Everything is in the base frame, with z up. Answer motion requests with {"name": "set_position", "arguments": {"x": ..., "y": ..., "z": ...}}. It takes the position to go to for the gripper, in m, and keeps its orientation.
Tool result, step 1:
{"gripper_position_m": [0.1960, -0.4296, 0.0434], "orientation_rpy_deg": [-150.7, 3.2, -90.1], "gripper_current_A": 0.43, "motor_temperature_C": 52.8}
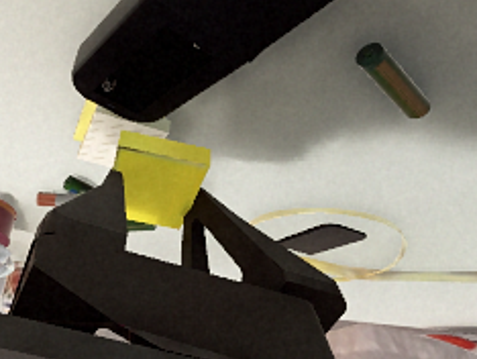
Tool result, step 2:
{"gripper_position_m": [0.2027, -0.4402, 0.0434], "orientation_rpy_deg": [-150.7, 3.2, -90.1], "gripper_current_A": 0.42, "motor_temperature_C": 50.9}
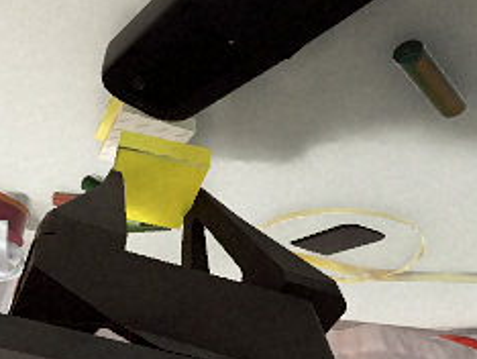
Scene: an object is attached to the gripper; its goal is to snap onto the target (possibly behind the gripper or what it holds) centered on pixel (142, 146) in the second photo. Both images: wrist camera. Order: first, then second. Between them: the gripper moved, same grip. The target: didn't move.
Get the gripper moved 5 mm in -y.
{"name": "set_position", "arguments": {"x": 0.2027, "y": -0.4452, "z": 0.0434}}

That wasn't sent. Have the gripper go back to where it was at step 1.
{"name": "set_position", "arguments": {"x": 0.1960, "y": -0.4296, "z": 0.0434}}
